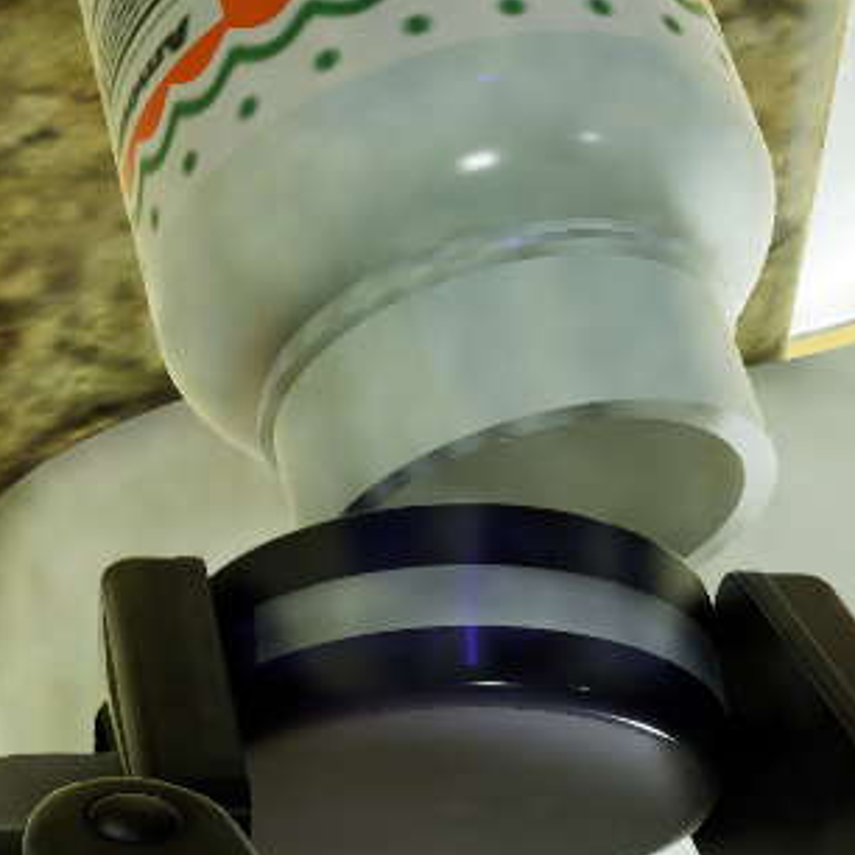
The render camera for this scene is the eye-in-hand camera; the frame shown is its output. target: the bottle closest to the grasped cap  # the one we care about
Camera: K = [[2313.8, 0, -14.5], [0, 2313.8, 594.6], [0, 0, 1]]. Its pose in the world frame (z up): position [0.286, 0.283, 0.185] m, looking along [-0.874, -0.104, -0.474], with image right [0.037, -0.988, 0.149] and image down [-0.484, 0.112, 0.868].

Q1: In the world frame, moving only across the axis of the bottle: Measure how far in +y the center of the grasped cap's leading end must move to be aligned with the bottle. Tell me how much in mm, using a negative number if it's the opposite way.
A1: -8
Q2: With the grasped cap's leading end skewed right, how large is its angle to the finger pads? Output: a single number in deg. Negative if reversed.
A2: 1
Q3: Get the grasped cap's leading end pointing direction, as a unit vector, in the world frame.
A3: [0.02, -0.19, -0.98]
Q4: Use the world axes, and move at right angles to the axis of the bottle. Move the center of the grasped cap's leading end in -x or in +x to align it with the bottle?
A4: +x
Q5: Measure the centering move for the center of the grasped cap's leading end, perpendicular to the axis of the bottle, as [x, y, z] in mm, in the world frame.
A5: [3.9, -8.4, 0.0]
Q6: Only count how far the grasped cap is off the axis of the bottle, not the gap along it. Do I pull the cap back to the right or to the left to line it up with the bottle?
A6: right
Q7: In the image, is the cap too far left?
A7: Yes
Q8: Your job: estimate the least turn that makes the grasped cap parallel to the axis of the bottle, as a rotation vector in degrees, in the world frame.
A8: [11, 1, 0]
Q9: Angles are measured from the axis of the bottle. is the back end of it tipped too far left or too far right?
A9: left
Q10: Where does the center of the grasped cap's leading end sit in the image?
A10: [439, 630]
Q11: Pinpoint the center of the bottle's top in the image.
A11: [540, 532]
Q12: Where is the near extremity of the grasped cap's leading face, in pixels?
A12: [397, 502]
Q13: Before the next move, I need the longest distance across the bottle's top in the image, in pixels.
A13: 480 px
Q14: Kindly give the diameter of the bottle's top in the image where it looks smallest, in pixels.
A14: 210 px
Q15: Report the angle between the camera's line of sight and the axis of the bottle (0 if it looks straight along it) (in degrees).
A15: 63 degrees
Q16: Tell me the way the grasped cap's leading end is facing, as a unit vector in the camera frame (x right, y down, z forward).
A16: [0.04, -0.88, 0.46]
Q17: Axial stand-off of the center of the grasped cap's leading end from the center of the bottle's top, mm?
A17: 5 mm
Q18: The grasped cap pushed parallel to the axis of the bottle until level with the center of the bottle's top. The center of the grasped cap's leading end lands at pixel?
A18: [422, 570]
